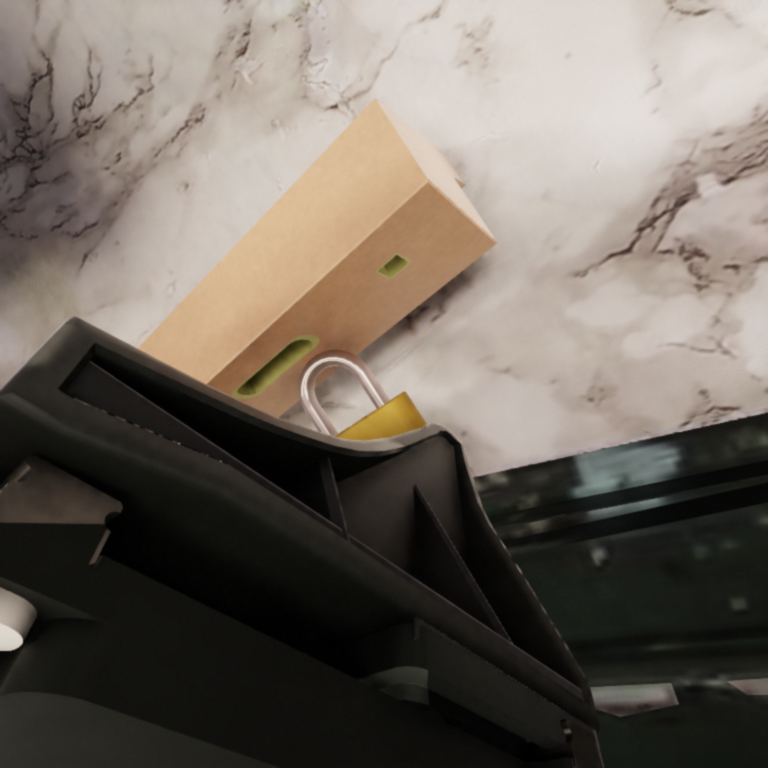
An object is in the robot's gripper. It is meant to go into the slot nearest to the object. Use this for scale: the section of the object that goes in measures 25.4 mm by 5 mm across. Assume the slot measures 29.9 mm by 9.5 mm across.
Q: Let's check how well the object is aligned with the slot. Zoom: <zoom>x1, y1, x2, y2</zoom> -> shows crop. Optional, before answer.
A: <zoom>190, 270, 430, 510</zoom>
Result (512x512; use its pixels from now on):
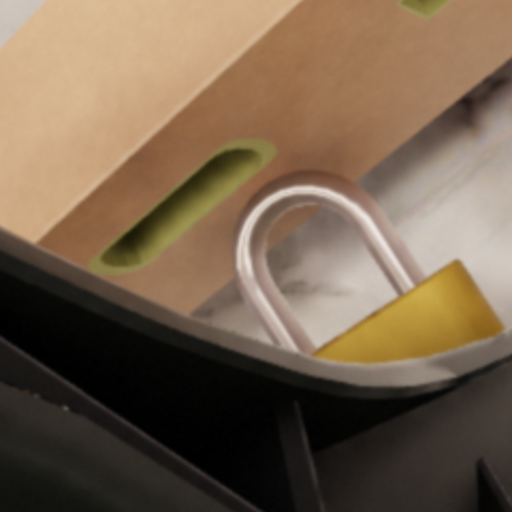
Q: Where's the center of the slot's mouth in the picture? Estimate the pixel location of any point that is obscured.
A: [180, 210]
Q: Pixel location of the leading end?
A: [265, 184]
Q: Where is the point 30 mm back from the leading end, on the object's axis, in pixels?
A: [378, 356]
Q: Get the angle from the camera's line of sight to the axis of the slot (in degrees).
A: 63 degrees
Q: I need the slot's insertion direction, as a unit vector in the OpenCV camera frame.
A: [-0.43, -0.83, 0.35]
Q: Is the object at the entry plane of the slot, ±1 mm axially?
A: Yes
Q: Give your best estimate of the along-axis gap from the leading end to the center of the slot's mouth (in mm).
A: 0.2 mm
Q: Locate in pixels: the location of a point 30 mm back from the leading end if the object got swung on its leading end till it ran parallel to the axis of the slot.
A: [348, 363]
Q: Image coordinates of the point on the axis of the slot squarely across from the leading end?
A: [181, 211]
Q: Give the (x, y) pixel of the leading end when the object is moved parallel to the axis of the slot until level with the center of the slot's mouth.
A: [264, 182]
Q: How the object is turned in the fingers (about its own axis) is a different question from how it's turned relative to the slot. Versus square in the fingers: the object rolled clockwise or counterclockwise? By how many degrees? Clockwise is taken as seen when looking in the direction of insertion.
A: Clockwise, 9 degrees
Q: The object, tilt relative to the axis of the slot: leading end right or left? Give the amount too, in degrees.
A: Left, 9 degrees
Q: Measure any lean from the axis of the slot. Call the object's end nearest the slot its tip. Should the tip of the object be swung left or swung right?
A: It should be swung right.
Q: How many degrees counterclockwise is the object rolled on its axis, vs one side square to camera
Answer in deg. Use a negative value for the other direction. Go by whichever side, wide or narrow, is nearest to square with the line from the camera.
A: 22
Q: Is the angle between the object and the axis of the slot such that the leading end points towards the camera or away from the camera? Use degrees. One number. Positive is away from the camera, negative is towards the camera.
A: -19
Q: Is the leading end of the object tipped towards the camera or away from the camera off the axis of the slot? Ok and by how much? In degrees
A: Towards, 19 degrees
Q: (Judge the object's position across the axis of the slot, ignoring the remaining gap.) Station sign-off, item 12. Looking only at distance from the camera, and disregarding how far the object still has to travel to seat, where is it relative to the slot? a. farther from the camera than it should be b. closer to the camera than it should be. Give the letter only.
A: a
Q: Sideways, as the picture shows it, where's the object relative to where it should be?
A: Too far right
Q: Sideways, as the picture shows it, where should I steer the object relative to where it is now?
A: Further left
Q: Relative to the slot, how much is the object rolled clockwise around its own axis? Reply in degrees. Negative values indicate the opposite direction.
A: 7
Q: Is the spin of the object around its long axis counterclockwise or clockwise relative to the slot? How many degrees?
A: Clockwise, 7 degrees
